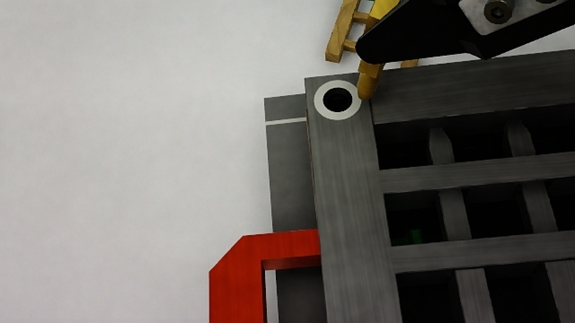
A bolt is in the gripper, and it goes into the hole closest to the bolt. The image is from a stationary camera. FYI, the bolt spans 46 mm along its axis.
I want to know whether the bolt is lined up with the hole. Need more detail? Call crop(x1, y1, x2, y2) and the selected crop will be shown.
crop(270, 30, 410, 170)
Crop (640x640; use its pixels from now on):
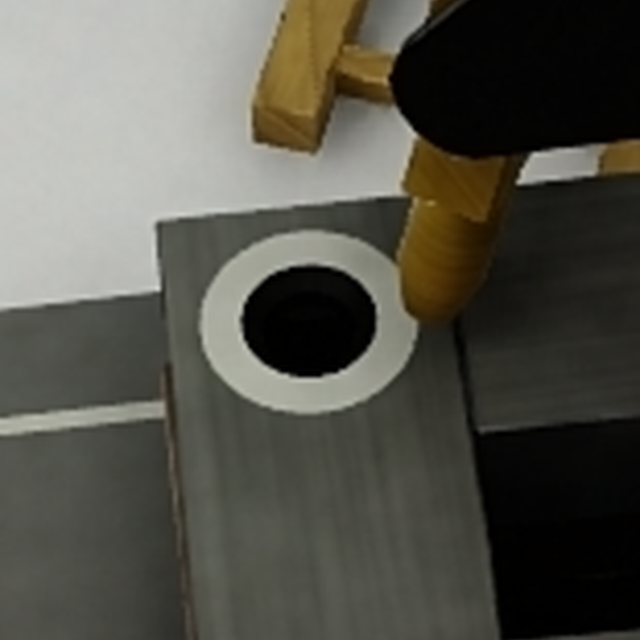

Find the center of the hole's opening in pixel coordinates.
(309, 320)

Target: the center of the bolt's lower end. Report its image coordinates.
(428, 307)

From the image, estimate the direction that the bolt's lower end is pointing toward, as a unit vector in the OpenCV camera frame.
[-0.13, 0.63, 0.76]

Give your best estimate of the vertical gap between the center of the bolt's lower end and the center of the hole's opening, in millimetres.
3.4 mm

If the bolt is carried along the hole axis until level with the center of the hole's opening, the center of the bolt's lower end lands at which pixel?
(427, 334)

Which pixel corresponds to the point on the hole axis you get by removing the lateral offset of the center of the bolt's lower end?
(308, 293)

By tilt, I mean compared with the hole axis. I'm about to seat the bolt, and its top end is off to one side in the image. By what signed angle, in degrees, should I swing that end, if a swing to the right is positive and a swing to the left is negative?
-12.1°

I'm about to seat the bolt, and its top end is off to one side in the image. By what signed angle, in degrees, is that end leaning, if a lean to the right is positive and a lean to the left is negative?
12.1°

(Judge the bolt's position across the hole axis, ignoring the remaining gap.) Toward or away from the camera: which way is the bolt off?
Toward the camera

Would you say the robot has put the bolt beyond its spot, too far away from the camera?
No

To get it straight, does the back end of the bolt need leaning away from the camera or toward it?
Toward the camera

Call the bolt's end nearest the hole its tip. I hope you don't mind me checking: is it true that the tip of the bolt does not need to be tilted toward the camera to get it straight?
Yes

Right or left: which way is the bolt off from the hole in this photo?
It's off to the right.
